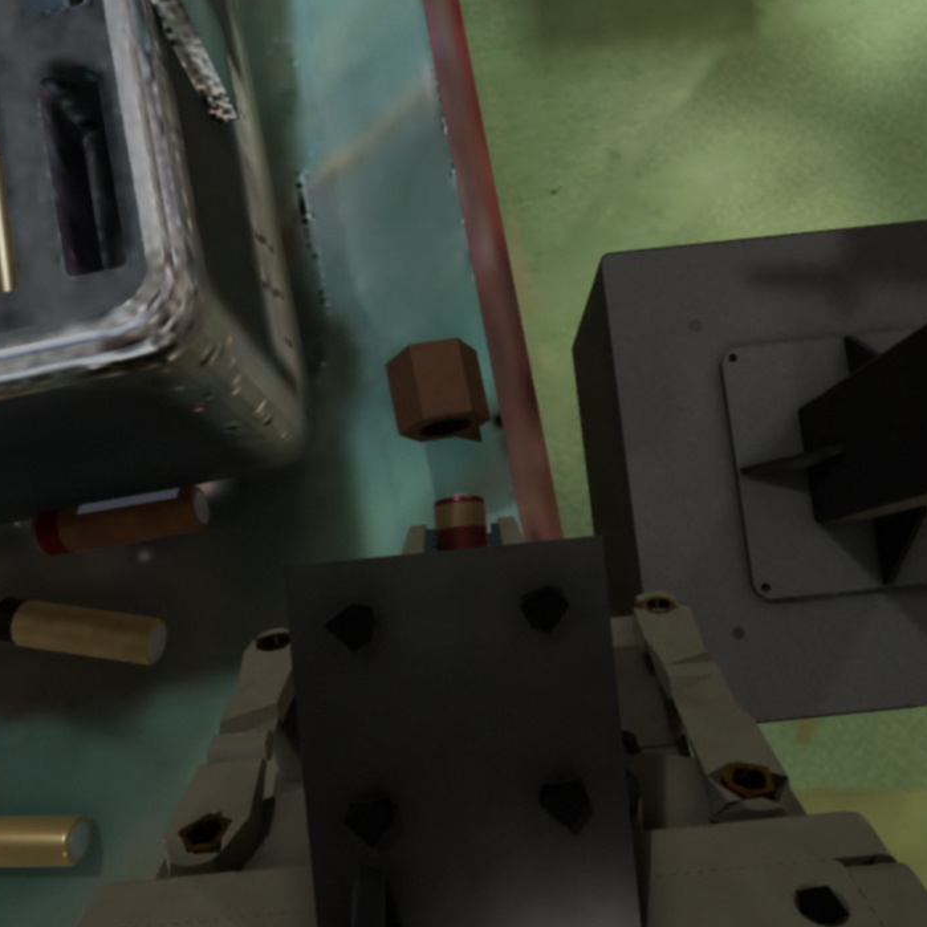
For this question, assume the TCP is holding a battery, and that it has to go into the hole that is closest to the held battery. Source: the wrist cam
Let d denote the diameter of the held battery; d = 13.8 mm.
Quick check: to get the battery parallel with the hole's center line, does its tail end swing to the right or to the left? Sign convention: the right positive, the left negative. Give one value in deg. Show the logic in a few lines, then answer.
Leading end at (458,494)
10 mm back along its center line: (461,530)
If it were straight, that would be at (465,530)
The difference has a component of 3.8 px to the left
At about 3.68 px/mm, that's 3.8 / 3.68 = 1.0 mm
Its tail end leans asin(1.0 / 10) = 6° that way, so its leading end points to the right
Answer: 6
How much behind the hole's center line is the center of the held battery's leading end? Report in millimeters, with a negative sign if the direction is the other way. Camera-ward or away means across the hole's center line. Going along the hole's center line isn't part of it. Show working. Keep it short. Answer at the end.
Leading end at (458,494), hole at (445,427)
Gap along the axis ≈ 20.0 mm
Pushed straight in, it lands at (444,424)
Its miss has a component of 3.2 px toward the viewer
Scale that way ≈ 1.0 px/mm
Offset = 3.2 / 1.0 = 3.2 mm
Answer: -3.2
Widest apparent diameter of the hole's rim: 53 px
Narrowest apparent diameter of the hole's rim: 15 px
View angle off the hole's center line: 74 degrees
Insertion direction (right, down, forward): [-0.20, -0.98, 0.10]
